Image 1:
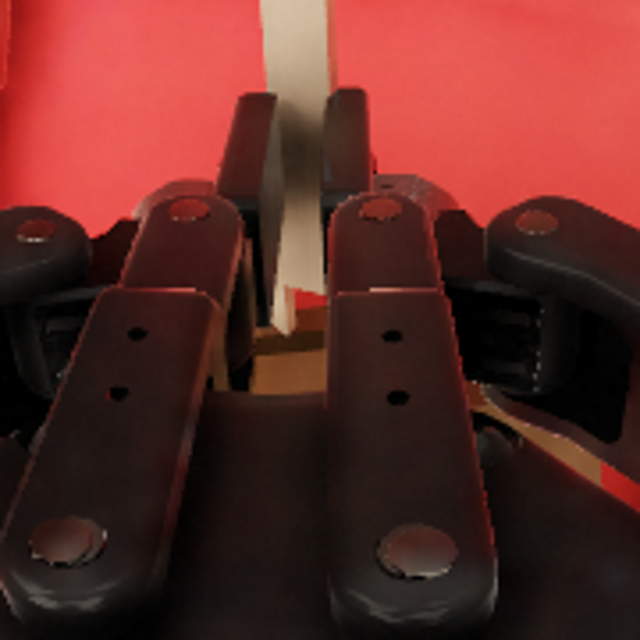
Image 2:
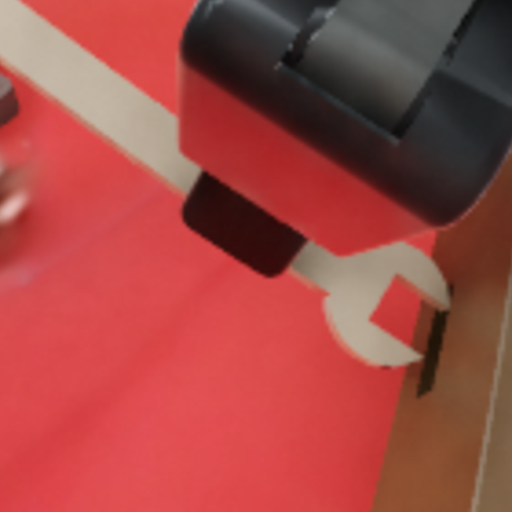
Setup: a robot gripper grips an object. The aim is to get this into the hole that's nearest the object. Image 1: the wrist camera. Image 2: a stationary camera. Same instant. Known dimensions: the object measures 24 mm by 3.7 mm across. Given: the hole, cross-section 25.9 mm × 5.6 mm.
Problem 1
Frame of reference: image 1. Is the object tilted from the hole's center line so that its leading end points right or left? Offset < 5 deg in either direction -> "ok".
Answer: left
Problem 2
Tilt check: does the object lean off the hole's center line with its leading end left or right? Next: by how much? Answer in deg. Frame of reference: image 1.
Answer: 8 deg left
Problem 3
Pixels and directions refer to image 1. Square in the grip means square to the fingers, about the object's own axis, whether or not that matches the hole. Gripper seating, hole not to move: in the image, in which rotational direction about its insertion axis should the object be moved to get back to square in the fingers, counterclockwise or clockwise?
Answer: Counterclockwise
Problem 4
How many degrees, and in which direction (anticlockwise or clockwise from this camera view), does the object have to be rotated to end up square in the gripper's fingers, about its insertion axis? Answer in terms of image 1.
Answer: 22°, anticlockwise
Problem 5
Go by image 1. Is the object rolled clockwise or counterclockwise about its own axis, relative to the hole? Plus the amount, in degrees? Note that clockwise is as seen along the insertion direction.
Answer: 21 deg clockwise
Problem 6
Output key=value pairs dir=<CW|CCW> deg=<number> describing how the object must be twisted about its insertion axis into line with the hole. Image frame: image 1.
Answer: dir=CCW deg=21
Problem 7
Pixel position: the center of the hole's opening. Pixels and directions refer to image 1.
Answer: (318, 340)
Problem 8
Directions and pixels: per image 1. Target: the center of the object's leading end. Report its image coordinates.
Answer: (319, 337)
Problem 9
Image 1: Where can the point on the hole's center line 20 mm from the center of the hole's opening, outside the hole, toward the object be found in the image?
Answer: (296, 261)
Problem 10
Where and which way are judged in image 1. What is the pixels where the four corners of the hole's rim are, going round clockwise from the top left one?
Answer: (250, 336), (387, 321), (388, 341), (248, 356)
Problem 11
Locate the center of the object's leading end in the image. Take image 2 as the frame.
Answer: (432, 334)
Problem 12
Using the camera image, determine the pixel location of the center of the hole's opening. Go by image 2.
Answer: (435, 339)
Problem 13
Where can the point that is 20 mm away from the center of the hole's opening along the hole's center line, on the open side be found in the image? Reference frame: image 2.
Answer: (348, 290)
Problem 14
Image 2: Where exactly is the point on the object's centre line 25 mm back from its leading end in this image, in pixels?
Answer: (325, 261)
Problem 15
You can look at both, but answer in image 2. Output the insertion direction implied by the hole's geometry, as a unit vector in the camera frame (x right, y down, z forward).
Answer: [0.83, 0.53, 0.16]
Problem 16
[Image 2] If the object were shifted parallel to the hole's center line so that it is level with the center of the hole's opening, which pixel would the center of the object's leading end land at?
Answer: (437, 336)
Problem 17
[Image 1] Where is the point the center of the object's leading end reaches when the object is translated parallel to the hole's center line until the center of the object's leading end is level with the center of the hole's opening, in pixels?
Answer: (320, 341)
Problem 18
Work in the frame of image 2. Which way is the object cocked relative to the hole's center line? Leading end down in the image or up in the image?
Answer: down
